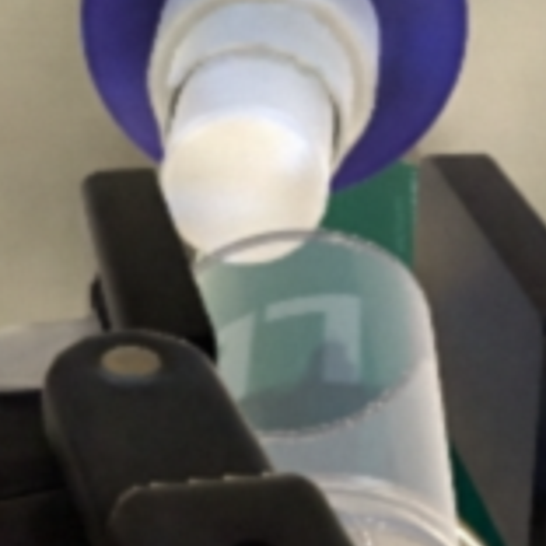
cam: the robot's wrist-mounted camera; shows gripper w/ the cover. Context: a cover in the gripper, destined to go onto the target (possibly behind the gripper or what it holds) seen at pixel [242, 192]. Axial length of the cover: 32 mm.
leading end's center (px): (287, 336)
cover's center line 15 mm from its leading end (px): (313, 453)
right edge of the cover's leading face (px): (428, 337)
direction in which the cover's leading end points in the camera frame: [0.02, -0.56, 0.83]
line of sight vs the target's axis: 25°
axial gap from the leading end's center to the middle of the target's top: 2.6 cm
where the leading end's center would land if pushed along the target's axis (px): (298, 218)
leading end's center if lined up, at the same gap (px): (223, 306)
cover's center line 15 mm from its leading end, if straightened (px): (279, 421)
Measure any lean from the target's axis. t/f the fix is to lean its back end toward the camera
true
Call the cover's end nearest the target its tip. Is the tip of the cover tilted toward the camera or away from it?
toward
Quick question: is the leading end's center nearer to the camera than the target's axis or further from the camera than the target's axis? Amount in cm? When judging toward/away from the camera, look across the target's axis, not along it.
further, 0.2 cm
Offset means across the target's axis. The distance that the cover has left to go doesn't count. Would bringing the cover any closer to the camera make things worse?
No
